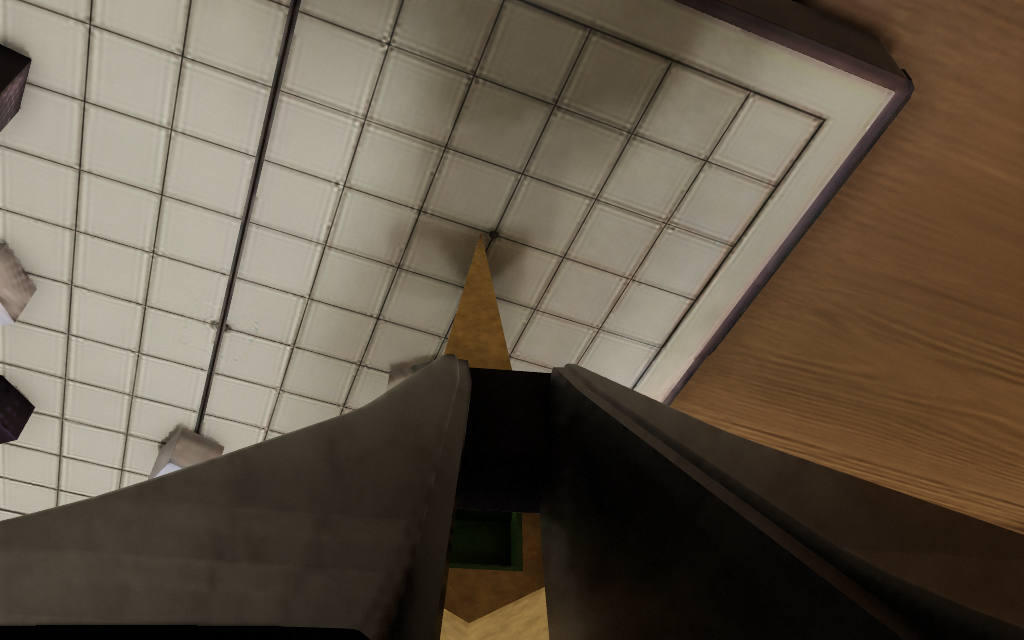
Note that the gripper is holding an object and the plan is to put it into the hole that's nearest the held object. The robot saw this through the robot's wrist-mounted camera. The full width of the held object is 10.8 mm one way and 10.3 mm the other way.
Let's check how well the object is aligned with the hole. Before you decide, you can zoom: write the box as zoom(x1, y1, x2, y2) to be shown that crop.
zoom(320, 260, 700, 640)
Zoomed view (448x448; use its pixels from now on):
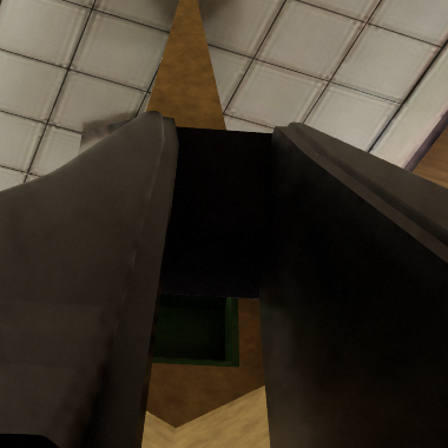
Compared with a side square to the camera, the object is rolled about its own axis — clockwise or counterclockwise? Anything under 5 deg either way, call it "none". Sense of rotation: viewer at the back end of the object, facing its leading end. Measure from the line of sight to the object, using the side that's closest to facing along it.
Counterclockwise
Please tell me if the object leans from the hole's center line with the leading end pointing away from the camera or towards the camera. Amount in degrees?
Away, 2 deg
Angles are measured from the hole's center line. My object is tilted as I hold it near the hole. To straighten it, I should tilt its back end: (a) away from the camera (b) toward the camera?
a
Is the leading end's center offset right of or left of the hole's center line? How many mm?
Right, 2 mm
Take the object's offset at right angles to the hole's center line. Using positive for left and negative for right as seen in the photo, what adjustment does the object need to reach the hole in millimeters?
+2 mm
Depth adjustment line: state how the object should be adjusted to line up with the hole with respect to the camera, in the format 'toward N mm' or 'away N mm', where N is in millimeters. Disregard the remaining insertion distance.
away 5 mm
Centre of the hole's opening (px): [179, 313]
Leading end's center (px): [208, 249]
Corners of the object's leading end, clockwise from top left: [152, 202], [263, 209], [267, 300], [147, 293]
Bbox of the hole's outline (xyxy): [122, 269, 232, 361]
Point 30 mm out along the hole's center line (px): [204, 119]
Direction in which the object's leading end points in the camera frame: [-0.11, 0.71, 0.69]
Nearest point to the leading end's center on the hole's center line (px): [192, 209]
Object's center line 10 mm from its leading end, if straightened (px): [218, 178]
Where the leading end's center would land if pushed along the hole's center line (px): [192, 353]
